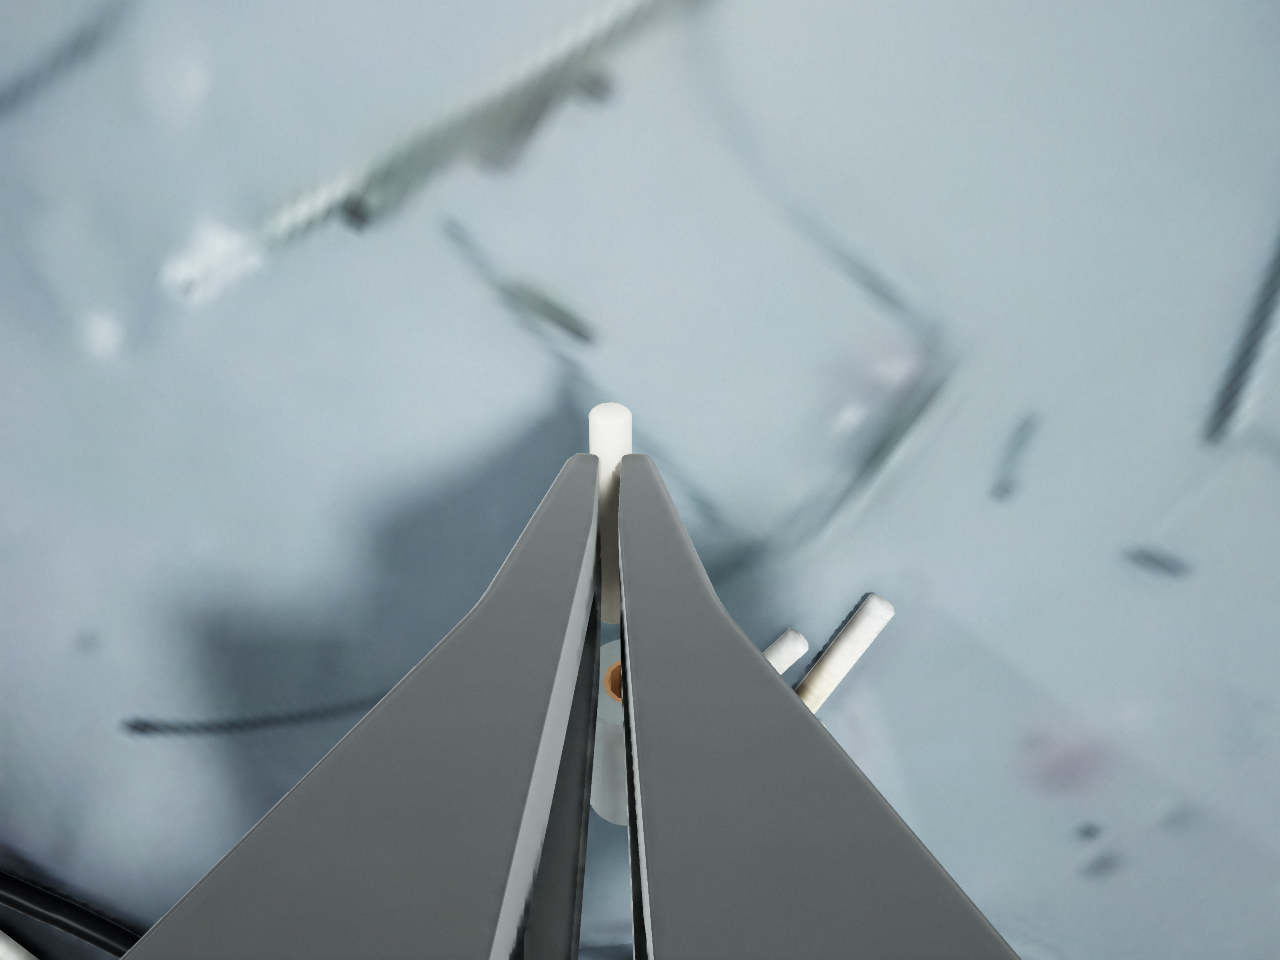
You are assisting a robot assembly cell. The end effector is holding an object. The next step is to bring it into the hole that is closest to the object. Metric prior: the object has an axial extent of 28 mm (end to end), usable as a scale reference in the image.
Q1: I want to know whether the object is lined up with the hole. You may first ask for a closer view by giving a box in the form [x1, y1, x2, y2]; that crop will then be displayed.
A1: [400, 390, 810, 800]
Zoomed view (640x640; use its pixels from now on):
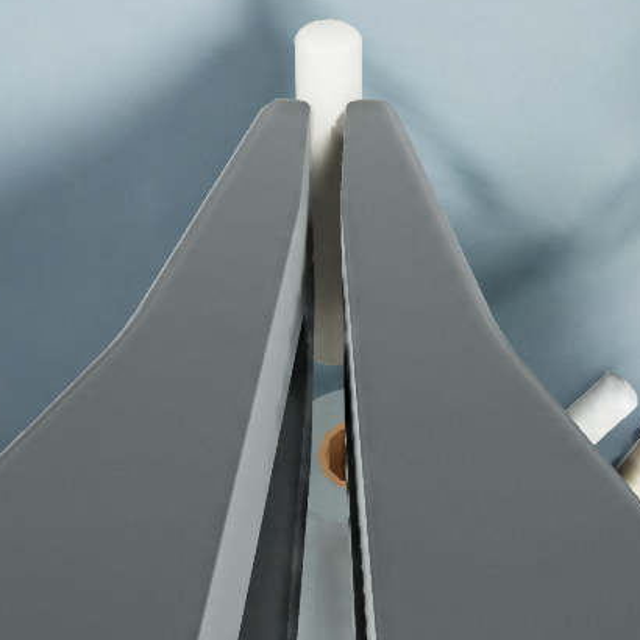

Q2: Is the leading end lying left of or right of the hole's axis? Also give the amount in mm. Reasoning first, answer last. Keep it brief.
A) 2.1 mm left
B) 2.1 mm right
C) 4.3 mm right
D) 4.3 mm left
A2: Leading end at (332, 350), hole at (357, 454)
Gap along the axis ≈ 22.7 mm
Pushed straight in, it lands at (333, 482)
Its miss has a component of 23.1 px left
Scale that way ≈ 11.26 px/mm
Offset = 23.1 / 11.26 = 2.1 mm
So: A

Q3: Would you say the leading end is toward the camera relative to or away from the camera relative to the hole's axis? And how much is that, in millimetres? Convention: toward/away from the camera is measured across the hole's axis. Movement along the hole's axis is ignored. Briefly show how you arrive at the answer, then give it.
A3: Leading end at (332, 350), hole at (357, 454)
Gap along the axis ≈ 22.7 mm
Pushed straight in, it lands at (333, 482)
Its miss has a component of 28.2 px toward the camera
Scale that way ≈ 10.26 px/mm
Offset = 28.2 / 10.26 = 2.7 mm
So: Toward, 2.7 mm

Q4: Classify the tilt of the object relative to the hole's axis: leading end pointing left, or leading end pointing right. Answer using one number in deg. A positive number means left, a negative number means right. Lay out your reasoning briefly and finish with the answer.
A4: Leading end at (332, 350)
20 mm back along its center line: (329, 131)
If it were straight, that would be at (331, 198)
The difference has a component of 3.1 px left
At about 14.42 px/mm, that's 3.1 / 14.42 = 0.2 mm
Its rear end leans asin(0.2 / 20) = 1° that way, so its leading end points right
So: -1

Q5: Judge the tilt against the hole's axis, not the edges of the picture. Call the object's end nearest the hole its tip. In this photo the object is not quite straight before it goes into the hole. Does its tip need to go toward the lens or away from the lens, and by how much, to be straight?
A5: Away from the lens, 20°

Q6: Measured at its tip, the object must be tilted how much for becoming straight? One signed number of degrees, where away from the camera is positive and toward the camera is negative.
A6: +20°

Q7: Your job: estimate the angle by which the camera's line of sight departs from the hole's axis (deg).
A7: 27°

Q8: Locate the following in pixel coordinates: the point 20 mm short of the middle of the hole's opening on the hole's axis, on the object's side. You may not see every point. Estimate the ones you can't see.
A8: (359, 337)

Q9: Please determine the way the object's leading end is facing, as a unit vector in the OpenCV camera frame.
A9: [0.00, 0.84, 0.54]
